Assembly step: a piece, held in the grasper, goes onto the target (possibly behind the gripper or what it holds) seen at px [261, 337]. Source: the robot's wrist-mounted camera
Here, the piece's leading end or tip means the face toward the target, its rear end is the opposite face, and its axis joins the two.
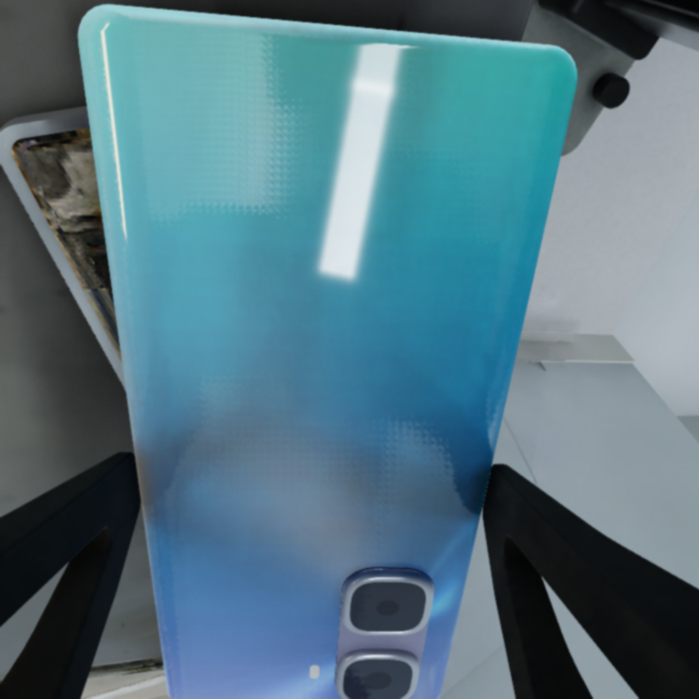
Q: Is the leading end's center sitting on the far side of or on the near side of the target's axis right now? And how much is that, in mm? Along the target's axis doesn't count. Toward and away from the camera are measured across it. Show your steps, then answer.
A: Leading end at (316, 469), target at (261, 337)
Gap along the axis ≈ 29.8 mm
Pushed straight on, it lands at (301, 370)
Its miss has a component of 37.5 px to the far side
Scale that way ≈ 3.13 px/mm
Offset = 37.5 / 3.13 = 12.0 mm
Answer: 12.0 mm to the far side
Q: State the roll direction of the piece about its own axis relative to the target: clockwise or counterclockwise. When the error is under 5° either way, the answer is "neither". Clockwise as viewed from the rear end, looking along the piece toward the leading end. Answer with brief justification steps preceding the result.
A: Across its leading end, its midline runs from (136, 463) to (489, 475)
Matched to the target, that would run from (143, 489) to (491, 448)
So it's rolled about 11° clockwise
Answer: clockwise
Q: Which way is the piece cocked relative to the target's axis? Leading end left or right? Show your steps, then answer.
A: Leading end at (316, 469)
10 mm back along its center line: (314, 504)
If it were straight, that would be at (323, 512)
The difference has a component of 8.3 px left
At about 5.29 px/mm, that's 8.3 / 5.29 = 1.6 mm
Its rear end leans asin(1.6 / 10) = 9° that way, so its leading end points right
Answer: right
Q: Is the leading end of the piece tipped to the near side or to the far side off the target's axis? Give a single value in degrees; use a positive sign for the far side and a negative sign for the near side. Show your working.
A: Leading end at (316, 469)
10 mm back along its center line: (314, 504)
If it were straight, that would be at (323, 512)
The difference has a component of 6.8 px to the near side
At about 2.96 px/mm, that's 6.8 / 2.96 = 2.3 mm
Its rear end leans asin(2.3 / 10) = 13° that way, so its leading end points to the far side
Answer: 13
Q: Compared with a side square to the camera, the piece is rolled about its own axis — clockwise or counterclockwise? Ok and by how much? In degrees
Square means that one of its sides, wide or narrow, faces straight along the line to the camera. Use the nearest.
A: 1° counterclockwise
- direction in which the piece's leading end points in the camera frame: [-0.04, -0.44, 0.90]
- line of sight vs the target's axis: 40°
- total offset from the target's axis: 14.7 mm
